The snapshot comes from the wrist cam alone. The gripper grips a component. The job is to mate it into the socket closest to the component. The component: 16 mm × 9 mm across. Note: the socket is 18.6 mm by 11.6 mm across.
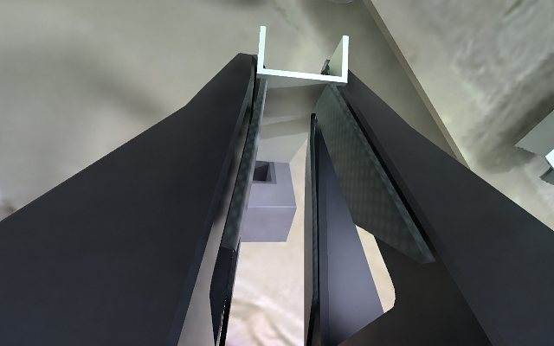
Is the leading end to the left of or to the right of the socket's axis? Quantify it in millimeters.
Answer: 7 mm right
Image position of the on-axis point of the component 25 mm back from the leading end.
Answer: (275, 132)
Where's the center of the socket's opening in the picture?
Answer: (249, 171)
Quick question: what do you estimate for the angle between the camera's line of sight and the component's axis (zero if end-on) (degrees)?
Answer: 14
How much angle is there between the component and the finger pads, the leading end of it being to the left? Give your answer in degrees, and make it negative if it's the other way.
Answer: 0
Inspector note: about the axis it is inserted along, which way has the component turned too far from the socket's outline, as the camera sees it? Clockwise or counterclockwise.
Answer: clockwise
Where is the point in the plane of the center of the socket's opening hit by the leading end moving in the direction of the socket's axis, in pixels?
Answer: (263, 182)
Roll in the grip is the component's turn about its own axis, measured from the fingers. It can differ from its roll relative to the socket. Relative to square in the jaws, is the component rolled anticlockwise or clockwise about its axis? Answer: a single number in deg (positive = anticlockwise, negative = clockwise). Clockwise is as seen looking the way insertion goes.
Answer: 2
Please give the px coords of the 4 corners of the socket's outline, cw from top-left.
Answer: (228, 160), (269, 162), (271, 181), (228, 180)
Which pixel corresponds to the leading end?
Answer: (269, 150)
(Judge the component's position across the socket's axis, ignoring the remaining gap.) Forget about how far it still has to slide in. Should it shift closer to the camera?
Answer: No
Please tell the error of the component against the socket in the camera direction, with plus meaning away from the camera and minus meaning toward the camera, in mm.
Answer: -5 mm
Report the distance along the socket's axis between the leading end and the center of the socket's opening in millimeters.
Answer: 19 mm
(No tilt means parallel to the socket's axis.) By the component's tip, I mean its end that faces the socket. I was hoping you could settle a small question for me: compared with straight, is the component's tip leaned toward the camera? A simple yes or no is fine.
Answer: No
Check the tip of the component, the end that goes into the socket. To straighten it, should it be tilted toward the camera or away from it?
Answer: Toward the camera
